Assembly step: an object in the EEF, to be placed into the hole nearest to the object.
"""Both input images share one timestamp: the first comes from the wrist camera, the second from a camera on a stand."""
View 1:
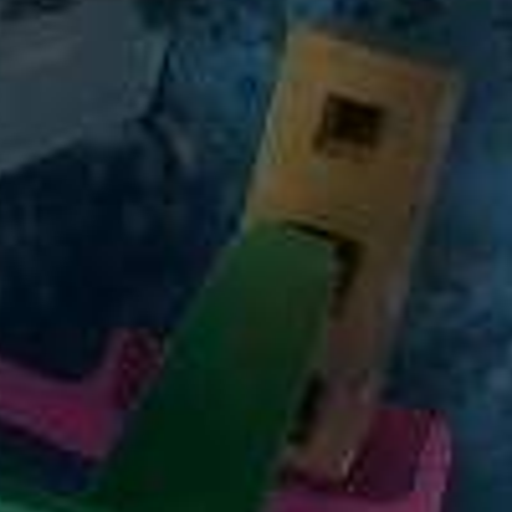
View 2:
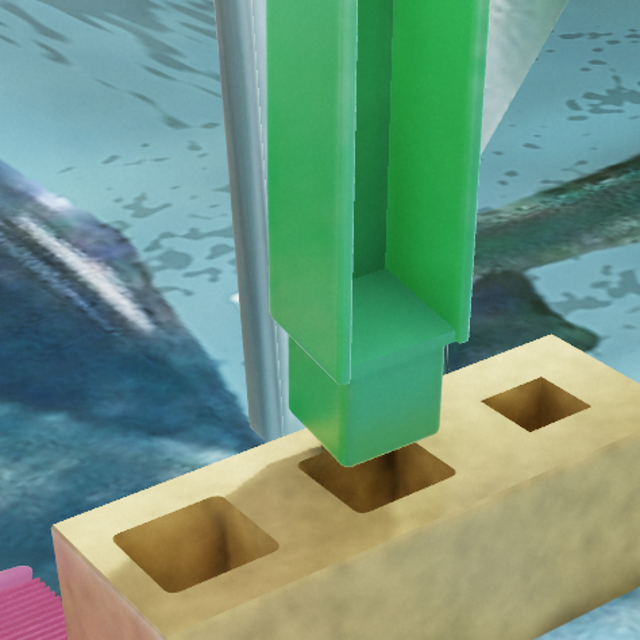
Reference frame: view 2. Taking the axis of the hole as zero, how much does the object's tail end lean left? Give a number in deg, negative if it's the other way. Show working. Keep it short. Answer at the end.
Leading end at (363, 423)
50 mm back along its center line: (371, 120)
If it were straight, that would be at (346, 99)
The difference has a component of 23.8 px right
At about 7.63 px/mm, that's 23.8 / 7.63 = 3.1 mm
Its tail end leans asin(3.1 / 50) = 4° that way, so its leading end points left
Final answer: -4
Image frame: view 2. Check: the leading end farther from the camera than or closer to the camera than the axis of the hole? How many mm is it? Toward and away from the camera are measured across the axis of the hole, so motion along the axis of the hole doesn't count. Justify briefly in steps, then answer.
View 2: leading end at (363, 423), hole at (376, 468)
View 1: leading end at (286, 266), hole at (312, 269)
Let g be the gap along the axis, d the offset away from view 2's camera, and s the offset to the right in view 2
s ≈ -1.5 mm
In view 2 it looks 6.7 mm out along the axis: 0.85 g + 0.53 d = 6.7
In view 1 it looks -4.0 mm across the axis (down is positive): -1.0 d + 0.06 s = -4.0
Solving: g = 5.4 mm, d = 3.9 mm
Final answer: farther, 3.9 mm
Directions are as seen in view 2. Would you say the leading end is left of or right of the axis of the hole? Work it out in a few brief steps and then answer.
Leading end at (363, 423), hole at (376, 468)
Gap along the axis ≈ 5.4 mm
Pushed straight in, it lands at (365, 455)
Its miss has a component of 10.3 px left
Scale that way ≈ 6.86 px/mm
Offset = 10.3 / 6.86 = 1.5 mm
Final answer: left
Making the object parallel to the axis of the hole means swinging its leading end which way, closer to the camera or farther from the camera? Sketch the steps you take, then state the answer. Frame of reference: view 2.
If it were straight, the object would be seen about 60° from end-on
It's seen about 52° from end-on
Its tail end leans 60 - 52 = 8° closer to the camera, so its leading end points farther from the camera
Final answer: closer
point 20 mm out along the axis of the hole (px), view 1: (284, 296)
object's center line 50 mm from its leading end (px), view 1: (244, 360)
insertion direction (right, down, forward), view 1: [0.20, -0.08, 0.98]
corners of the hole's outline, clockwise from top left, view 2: (293, 464), (391, 425), (460, 473), (360, 515)
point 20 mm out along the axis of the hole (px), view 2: (370, 347)
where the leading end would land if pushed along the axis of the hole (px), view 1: (294, 259)
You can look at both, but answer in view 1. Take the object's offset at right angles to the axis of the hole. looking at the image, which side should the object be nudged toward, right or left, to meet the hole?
right
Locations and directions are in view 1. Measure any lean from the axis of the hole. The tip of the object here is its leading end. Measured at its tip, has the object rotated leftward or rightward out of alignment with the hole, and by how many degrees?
Leftward, 8°
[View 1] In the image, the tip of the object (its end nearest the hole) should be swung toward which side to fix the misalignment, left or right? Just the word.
right
